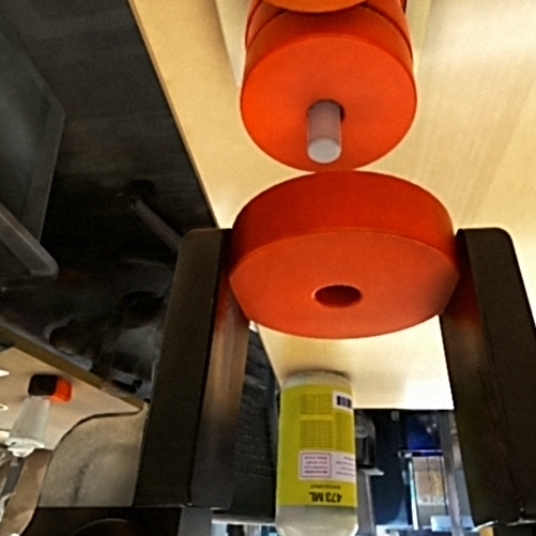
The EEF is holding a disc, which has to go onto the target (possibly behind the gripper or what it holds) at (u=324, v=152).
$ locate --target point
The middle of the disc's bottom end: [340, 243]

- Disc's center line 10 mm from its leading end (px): [342, 295]
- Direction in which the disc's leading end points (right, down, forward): [0.01, -0.86, 0.51]

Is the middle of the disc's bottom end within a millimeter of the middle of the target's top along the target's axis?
No
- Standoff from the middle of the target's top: 23.3 mm
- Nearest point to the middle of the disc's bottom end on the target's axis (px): [324, 250]
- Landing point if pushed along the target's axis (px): [337, 143]

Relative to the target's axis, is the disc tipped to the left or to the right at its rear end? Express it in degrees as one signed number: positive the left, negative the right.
-0.4

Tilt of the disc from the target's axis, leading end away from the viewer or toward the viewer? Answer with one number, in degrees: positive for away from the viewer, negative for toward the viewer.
+0.8

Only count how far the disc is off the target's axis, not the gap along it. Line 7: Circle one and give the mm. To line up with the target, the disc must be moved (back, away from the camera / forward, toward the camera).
Back, away from the camera, 2.3 mm
